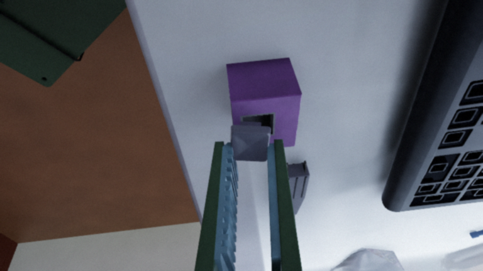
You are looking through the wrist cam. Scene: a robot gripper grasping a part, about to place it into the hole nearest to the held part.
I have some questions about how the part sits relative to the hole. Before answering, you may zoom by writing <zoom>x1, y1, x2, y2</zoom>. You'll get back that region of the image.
<zoom>190, 70, 290, 170</zoom>
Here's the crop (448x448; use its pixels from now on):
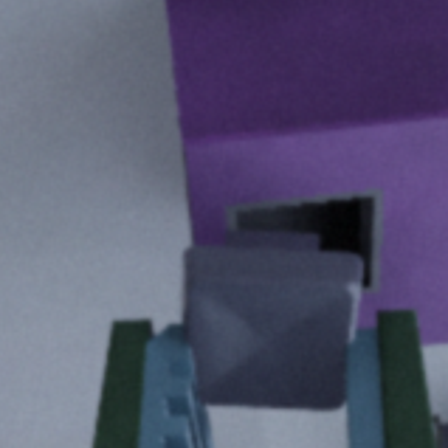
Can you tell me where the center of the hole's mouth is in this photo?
(305, 250)
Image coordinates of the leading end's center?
(270, 267)
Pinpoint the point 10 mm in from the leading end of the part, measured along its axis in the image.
(268, 339)
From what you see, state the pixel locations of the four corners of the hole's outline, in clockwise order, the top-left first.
(235, 211), (374, 196), (370, 287), (242, 301)
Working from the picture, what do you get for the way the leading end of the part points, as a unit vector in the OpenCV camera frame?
[0.04, -0.66, 0.75]
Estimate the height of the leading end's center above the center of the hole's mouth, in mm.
5.5 mm
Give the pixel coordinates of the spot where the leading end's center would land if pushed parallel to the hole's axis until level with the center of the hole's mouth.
(263, 225)
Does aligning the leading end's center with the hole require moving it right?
Yes
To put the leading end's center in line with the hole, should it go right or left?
Right
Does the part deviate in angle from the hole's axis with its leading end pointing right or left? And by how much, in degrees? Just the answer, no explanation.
Right, 7 degrees
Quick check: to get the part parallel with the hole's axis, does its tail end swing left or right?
Right
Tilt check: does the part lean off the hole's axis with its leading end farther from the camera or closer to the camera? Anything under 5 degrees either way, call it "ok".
Farther
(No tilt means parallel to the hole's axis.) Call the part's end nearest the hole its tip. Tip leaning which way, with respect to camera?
Away from the camera.
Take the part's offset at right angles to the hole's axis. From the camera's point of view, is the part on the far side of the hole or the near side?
The near side
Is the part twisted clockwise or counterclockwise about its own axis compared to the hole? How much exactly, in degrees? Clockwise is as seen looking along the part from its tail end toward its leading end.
Clockwise, 5 degrees
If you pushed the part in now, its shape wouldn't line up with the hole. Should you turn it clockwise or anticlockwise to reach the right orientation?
Turn it anticlockwise.
